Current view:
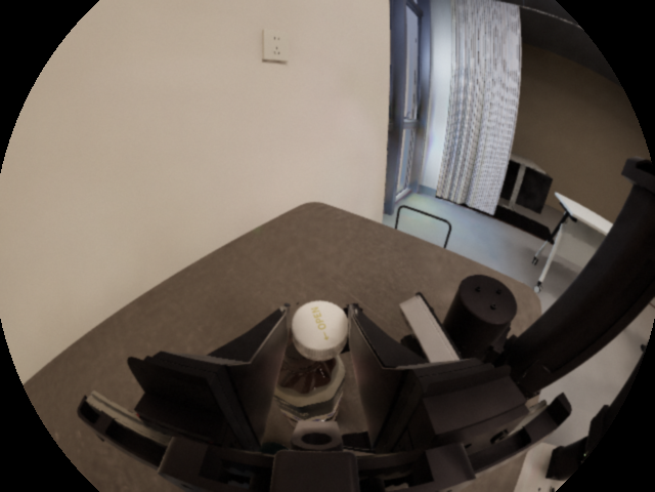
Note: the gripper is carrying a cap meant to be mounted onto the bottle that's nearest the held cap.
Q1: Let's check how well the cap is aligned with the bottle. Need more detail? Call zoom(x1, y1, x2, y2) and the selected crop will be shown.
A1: zoom(250, 260, 390, 400)
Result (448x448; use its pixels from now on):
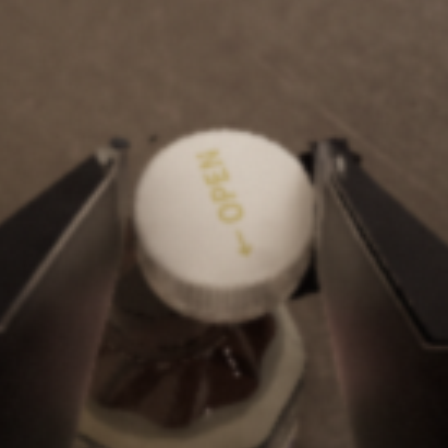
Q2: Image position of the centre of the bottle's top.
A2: [158, 260]
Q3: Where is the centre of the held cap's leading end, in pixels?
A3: [223, 245]
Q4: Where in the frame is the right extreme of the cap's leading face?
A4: [308, 236]
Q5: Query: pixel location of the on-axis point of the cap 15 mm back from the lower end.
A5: [224, 203]
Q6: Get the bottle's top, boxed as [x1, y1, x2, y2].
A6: [94, 208, 222, 317]
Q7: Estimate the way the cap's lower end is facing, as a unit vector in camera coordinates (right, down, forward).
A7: [-0.03, 0.75, 0.66]
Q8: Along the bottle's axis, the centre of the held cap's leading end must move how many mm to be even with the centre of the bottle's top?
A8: 11.3 mm
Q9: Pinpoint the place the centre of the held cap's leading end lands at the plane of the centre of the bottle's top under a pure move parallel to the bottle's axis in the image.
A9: [224, 276]
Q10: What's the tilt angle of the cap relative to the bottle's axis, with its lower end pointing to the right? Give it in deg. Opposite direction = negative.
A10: 0
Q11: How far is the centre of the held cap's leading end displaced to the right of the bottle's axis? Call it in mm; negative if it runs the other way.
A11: 12.1
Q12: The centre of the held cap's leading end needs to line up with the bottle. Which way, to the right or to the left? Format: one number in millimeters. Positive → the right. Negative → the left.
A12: -12.1
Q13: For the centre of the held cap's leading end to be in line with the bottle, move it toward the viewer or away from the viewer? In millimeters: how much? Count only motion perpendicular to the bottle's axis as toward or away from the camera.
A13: Away, 4.7 mm
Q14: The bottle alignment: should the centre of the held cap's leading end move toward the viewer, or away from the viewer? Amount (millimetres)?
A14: Away, 4.7 mm
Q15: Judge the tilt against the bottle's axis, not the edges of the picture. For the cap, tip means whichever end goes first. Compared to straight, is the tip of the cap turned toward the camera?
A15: No
